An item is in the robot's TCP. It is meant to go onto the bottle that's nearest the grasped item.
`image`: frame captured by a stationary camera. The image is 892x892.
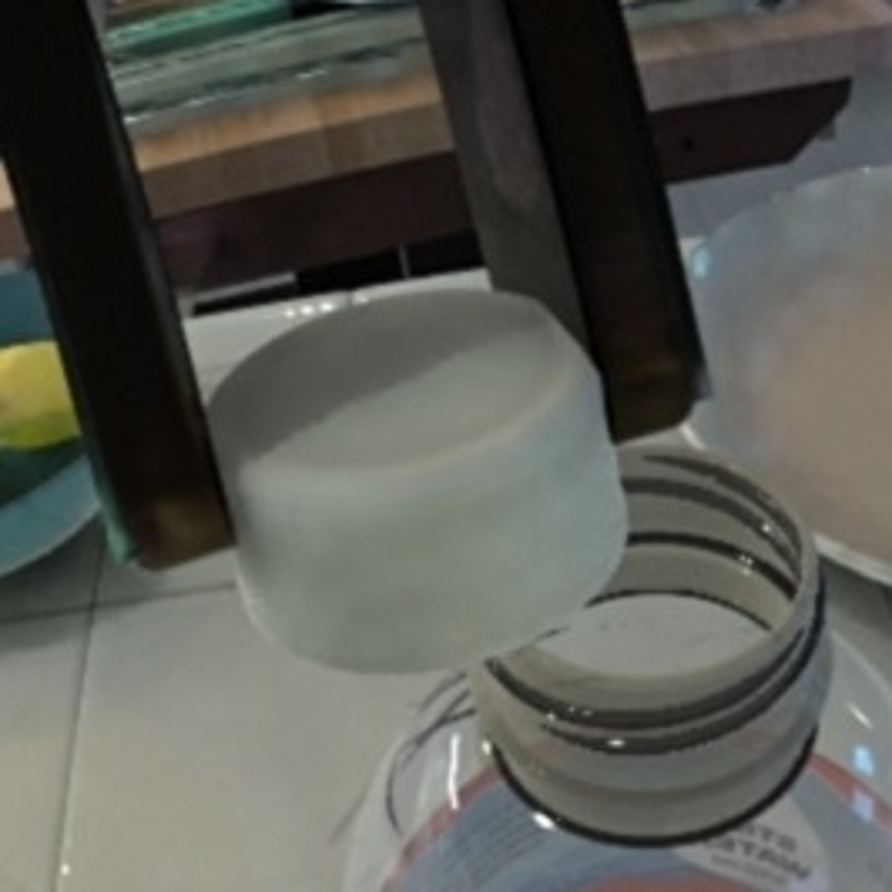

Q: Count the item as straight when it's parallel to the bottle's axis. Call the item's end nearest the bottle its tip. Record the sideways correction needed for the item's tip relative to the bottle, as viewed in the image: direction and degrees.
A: Left, 2°
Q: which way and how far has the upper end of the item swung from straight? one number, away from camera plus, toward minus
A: +8°
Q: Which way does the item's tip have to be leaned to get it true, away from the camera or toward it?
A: Away
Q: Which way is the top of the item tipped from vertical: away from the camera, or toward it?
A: away
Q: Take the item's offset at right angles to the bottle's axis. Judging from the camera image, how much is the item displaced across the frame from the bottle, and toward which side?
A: 14.2 mm toward the left
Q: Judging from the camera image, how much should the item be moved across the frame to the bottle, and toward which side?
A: 14.2 mm toward the right
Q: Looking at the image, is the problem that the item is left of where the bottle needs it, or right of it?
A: It's left of it.
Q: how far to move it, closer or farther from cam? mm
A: farther, 1.7 mm
